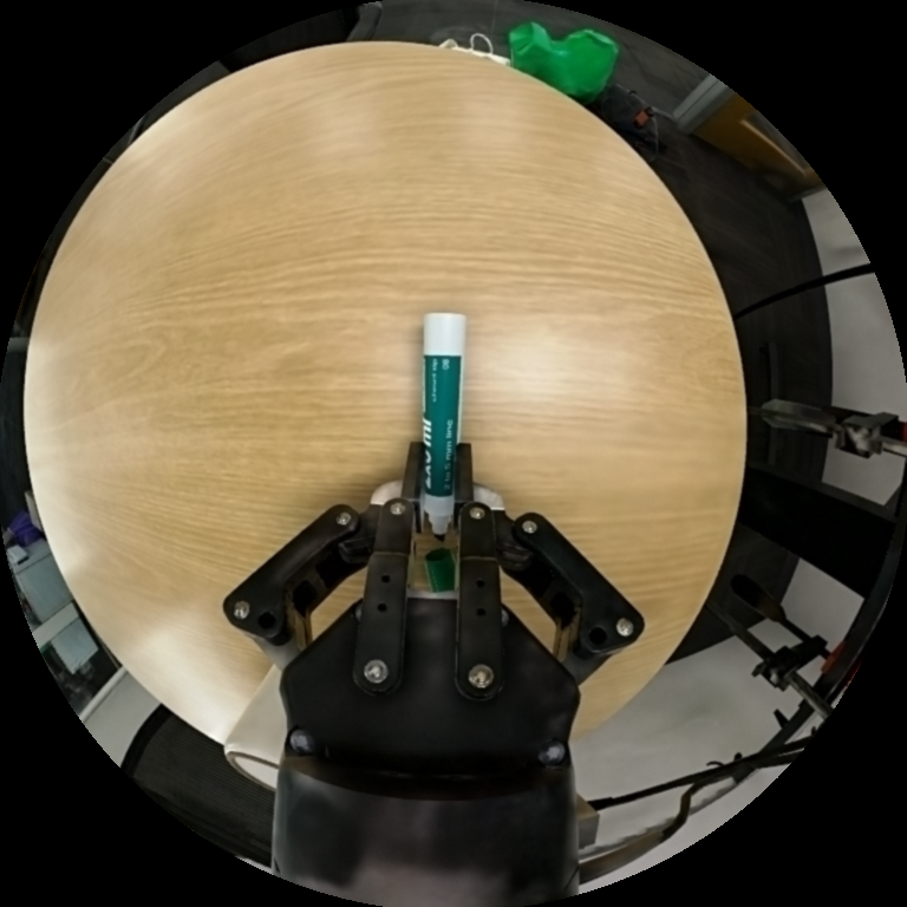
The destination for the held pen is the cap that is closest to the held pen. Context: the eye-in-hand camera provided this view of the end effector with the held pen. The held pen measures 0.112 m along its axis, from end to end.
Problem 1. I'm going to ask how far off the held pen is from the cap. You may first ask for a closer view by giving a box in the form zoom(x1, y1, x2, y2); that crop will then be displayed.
zoom(380, 470, 500, 590)
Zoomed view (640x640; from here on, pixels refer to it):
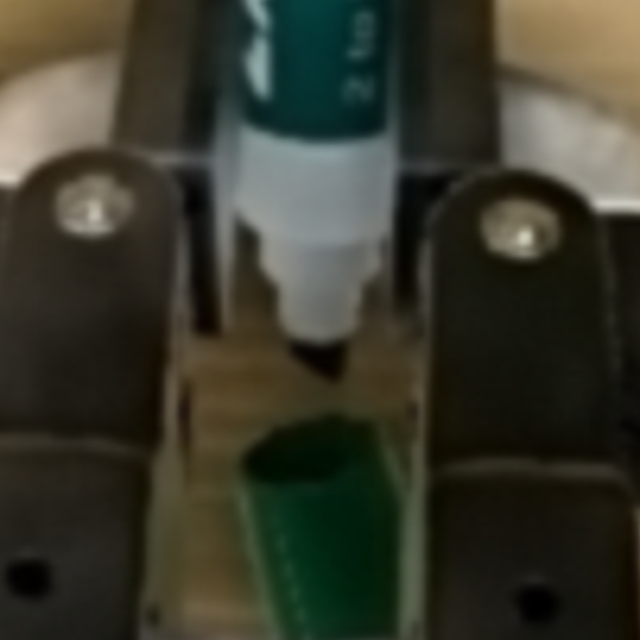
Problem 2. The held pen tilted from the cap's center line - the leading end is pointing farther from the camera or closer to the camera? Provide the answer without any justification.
farther
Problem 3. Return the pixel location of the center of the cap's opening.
(308, 450)
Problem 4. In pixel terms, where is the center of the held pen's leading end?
(327, 373)
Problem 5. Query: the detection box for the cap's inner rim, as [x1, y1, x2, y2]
[244, 416, 373, 486]
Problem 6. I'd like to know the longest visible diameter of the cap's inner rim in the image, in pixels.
133
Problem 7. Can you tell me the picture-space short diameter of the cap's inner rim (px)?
63
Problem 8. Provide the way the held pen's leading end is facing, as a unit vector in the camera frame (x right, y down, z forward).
[-0.04, 0.95, 0.32]
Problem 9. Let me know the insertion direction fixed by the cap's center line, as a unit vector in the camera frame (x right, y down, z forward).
[0.22, 0.95, 0.20]
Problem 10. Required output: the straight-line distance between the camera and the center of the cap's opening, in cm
17.5 cm
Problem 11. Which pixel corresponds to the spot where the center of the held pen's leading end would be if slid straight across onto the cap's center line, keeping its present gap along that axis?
(288, 382)
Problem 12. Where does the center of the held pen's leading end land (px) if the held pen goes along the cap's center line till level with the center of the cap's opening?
(346, 442)
